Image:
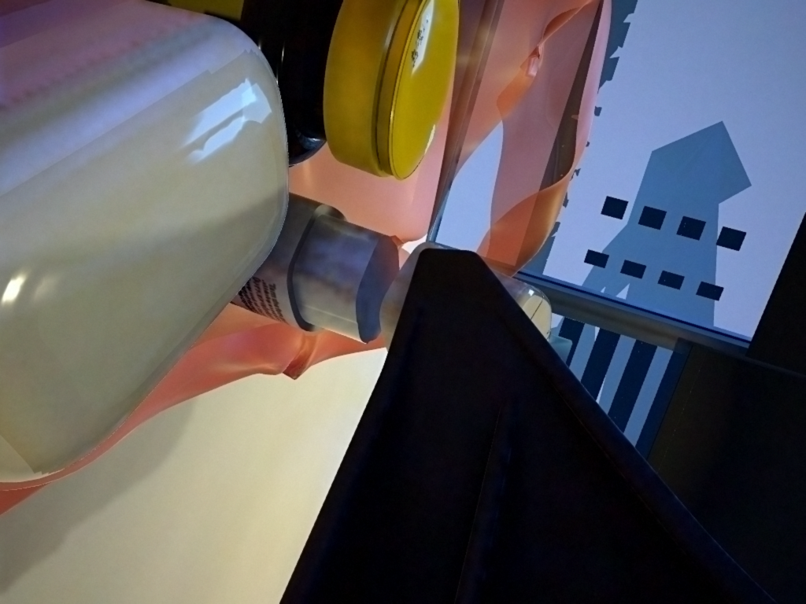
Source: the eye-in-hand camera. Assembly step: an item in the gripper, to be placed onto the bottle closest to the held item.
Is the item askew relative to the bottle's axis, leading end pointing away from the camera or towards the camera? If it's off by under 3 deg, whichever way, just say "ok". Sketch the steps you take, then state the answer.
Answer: If it were straight, the item would be seen about 82° from end-on
It's seen about 66° from end-on
Its tail end leans 82 - 66 = 16° towards the camera, so its leading end points away from the camera
Final answer: away
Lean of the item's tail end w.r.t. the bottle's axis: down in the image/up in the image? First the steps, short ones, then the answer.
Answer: Leading end at [426, 311]
10 mm back along its center line: [460, 328]
If it were straight, that would be at [464, 324]
The difference has a component of 4.4 px down in the image
At about 4.1 px/mm, that's 4.4 / 4.1 = 1.1 mm
Its tail end leans asin(1.1 / 10) = 6° that way, so its leading end points up in the image
Final answer: down
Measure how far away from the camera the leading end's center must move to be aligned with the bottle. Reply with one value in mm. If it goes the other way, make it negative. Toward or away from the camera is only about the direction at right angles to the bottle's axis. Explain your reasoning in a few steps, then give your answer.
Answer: Leading end at [426, 311], bottle at [379, 292]
Gap along the axis ≈ 12.5 mm
Pushed straight on, it lands at [380, 295]
Its miss has a component of 1.8 px away from the camera
Scale that way ≈ 0.89 px/mm
Offset = 1.8 / 0.89 = 2.0 mm
Final answer: -2.0
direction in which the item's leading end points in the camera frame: [-0.80, -0.39, 0.46]
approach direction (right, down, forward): [-0.93, -0.32, 0.18]
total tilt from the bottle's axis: 18 deg
